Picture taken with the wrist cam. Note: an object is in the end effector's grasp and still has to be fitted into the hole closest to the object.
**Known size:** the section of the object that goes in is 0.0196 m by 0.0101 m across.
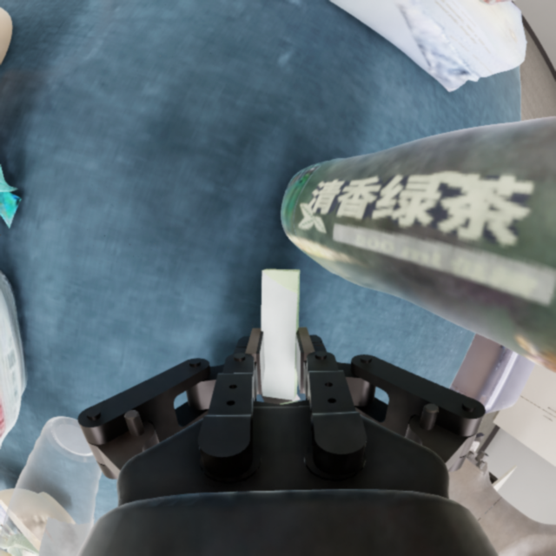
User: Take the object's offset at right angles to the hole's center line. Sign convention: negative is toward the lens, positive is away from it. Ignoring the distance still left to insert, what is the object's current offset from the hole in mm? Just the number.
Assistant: -2.3

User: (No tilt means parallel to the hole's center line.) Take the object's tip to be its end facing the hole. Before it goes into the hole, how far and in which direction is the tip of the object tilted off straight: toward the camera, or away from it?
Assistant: 7.1° toward the camera

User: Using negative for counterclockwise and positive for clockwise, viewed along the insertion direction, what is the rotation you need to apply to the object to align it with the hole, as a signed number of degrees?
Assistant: -32.4°

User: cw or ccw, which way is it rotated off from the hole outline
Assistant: cw

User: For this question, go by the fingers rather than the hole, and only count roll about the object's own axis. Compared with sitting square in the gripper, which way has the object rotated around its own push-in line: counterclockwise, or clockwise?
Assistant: It has rotated clockwise, by 15.3 degrees.

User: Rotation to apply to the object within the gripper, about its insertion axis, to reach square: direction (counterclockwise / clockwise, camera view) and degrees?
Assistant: counterclockwise, 15.3°
